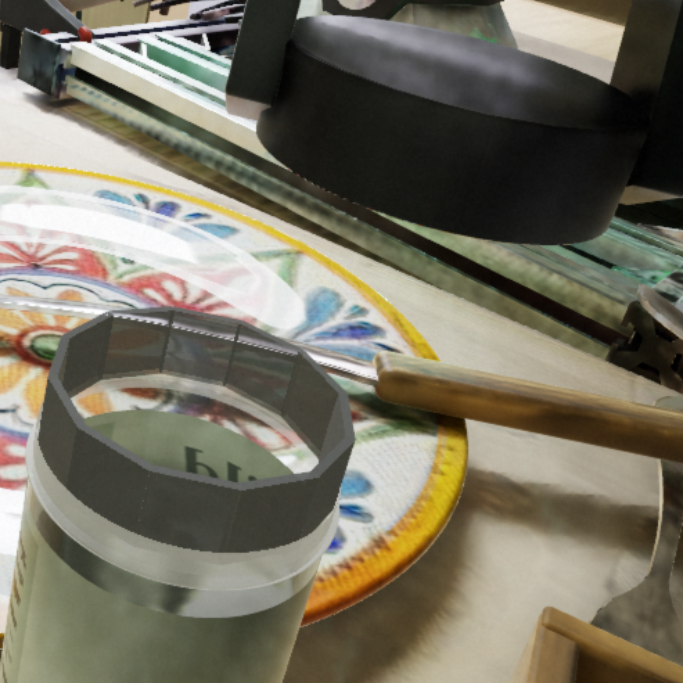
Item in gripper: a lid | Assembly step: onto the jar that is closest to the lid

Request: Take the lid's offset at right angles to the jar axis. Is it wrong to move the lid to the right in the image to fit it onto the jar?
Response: Yes

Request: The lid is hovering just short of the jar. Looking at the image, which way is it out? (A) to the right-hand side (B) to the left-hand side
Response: A

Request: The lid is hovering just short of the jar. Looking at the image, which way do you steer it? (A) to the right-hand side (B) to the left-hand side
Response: B

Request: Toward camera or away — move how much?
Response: 22.8 mm toward the camera.
